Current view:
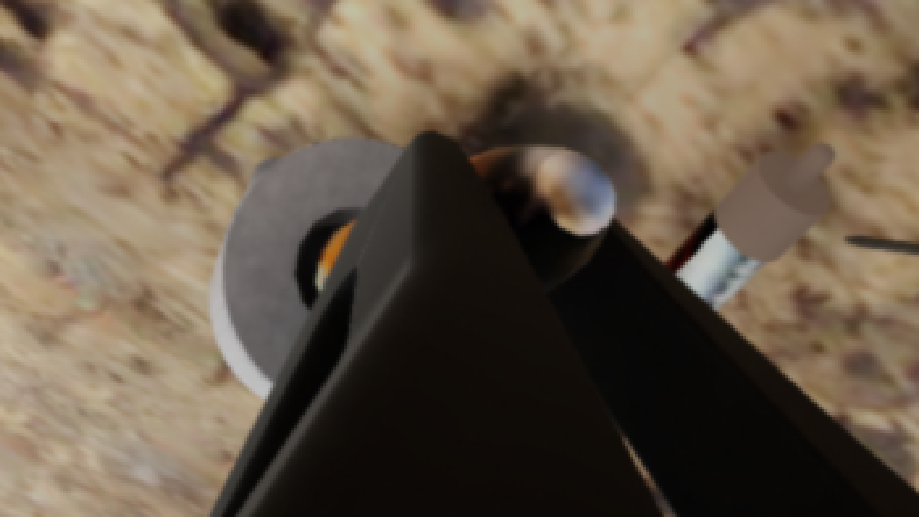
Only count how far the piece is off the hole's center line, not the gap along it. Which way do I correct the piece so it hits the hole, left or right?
left
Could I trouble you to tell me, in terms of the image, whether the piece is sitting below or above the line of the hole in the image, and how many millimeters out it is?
Below, 2 mm
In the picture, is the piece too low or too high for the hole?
It's too low in the picture.
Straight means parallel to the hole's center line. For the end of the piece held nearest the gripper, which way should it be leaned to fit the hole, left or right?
left
